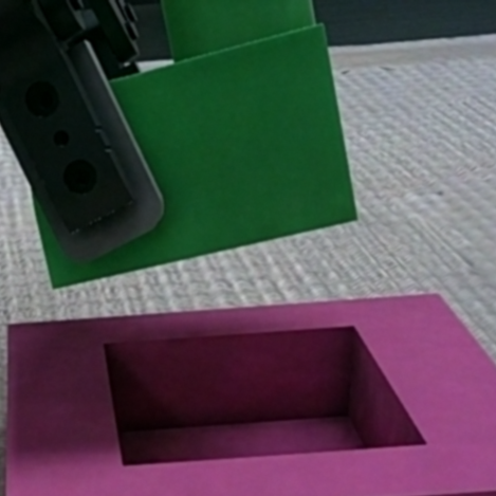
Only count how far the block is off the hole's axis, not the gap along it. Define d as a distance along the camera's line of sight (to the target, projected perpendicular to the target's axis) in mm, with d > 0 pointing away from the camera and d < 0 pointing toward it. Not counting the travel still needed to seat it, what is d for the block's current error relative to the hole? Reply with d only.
5

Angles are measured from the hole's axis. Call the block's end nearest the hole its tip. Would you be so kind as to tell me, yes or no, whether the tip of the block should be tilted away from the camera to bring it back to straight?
Yes

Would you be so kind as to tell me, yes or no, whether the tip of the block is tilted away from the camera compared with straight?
No

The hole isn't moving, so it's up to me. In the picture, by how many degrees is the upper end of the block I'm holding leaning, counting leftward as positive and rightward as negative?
12.0°

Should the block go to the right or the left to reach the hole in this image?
The right
